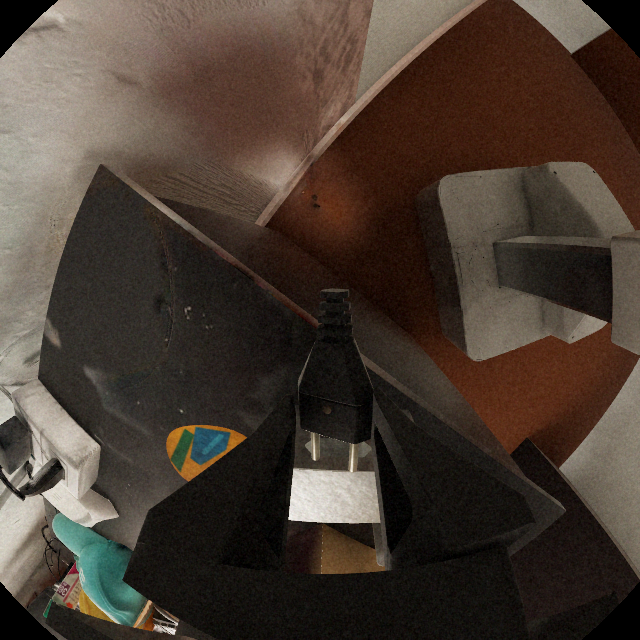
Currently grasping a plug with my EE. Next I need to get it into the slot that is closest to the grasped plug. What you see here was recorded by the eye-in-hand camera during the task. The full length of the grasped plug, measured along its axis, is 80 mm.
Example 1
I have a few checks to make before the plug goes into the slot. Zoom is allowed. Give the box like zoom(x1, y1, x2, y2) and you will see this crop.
zoom(120, 210, 460, 550)
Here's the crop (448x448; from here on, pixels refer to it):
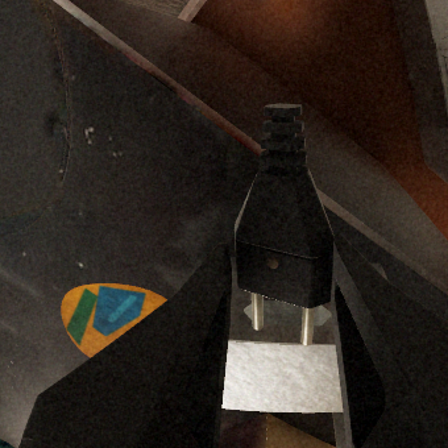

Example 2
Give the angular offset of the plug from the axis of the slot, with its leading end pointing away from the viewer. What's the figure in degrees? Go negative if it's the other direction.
-1

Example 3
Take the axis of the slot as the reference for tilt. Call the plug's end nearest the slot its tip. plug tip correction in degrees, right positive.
-4

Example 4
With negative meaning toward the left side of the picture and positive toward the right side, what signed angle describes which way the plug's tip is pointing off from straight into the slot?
+4°

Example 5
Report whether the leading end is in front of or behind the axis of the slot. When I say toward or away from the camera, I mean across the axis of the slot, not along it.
in front
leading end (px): [281, 336]
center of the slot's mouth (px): [287, 312]
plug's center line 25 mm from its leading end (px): [282, 280]
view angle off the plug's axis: 48°
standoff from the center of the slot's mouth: 3.4 mm
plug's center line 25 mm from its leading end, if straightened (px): [287, 281]
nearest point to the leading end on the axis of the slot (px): [288, 306]
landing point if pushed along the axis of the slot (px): [280, 343]
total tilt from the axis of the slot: 4°
